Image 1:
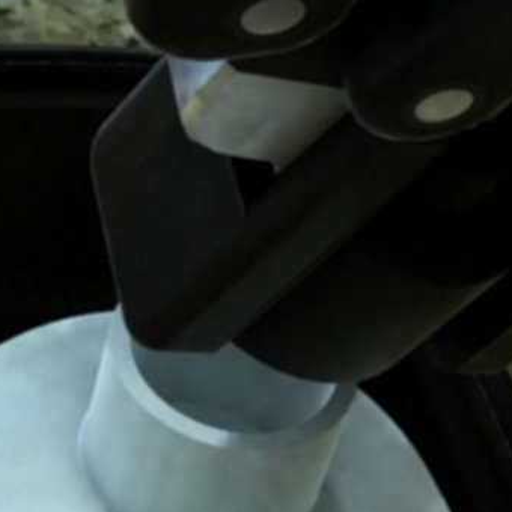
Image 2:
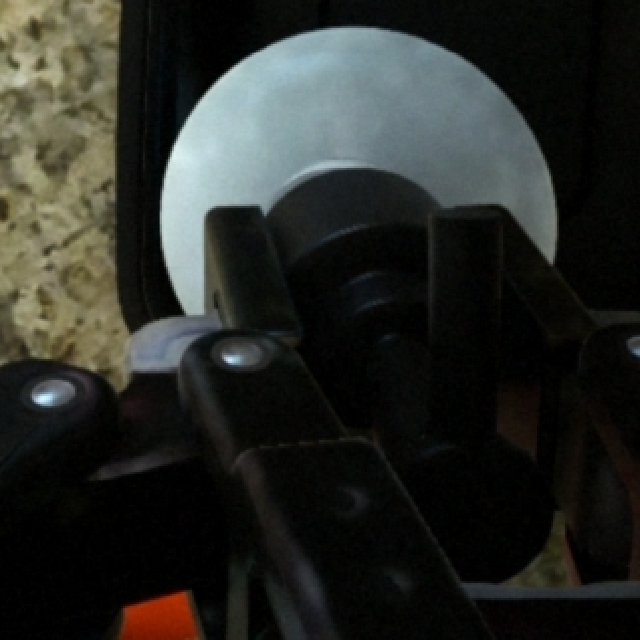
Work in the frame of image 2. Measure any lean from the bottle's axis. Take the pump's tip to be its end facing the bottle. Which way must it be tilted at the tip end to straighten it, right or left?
right
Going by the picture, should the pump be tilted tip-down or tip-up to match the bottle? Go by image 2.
tip-down
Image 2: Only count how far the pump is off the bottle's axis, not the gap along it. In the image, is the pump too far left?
No
